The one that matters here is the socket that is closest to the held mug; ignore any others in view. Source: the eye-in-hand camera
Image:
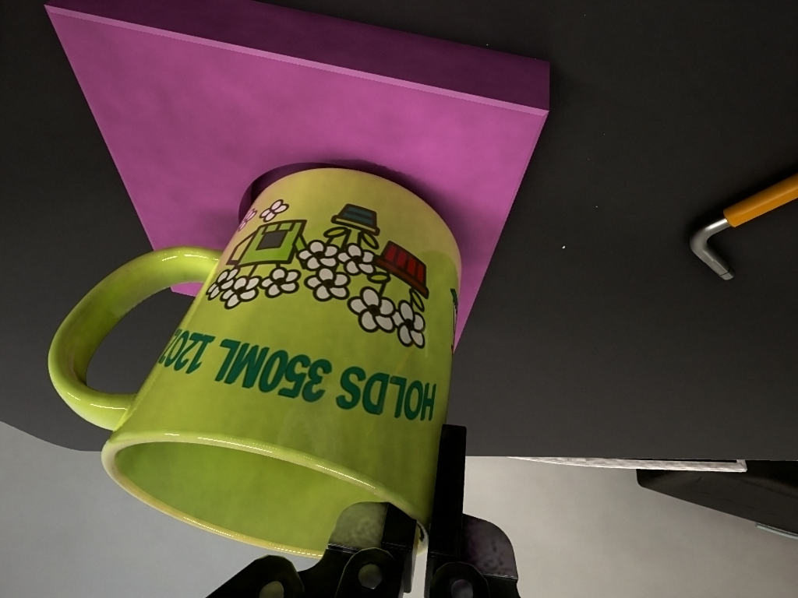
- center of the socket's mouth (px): [339, 250]
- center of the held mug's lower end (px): [353, 258]
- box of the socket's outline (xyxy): [238, 162, 442, 313]
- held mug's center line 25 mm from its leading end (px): [337, 307]
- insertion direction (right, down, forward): [0.20, -0.77, 0.60]
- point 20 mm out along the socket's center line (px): [325, 287]
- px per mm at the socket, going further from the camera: 1.6

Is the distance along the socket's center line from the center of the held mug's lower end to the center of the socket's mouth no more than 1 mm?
no
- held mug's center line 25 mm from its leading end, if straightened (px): [335, 309]
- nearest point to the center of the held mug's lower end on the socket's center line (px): [334, 265]
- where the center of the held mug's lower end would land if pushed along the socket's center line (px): [358, 243]

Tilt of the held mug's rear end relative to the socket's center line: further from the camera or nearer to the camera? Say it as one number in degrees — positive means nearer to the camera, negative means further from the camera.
3.5

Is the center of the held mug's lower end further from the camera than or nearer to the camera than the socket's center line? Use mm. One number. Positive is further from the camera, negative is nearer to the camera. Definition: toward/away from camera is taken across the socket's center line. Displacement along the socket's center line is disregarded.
-7.8

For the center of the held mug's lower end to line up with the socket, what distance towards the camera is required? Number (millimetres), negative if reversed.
-7.8

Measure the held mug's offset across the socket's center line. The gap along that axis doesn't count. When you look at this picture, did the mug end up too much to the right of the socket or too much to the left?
right

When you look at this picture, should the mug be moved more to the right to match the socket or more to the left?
left
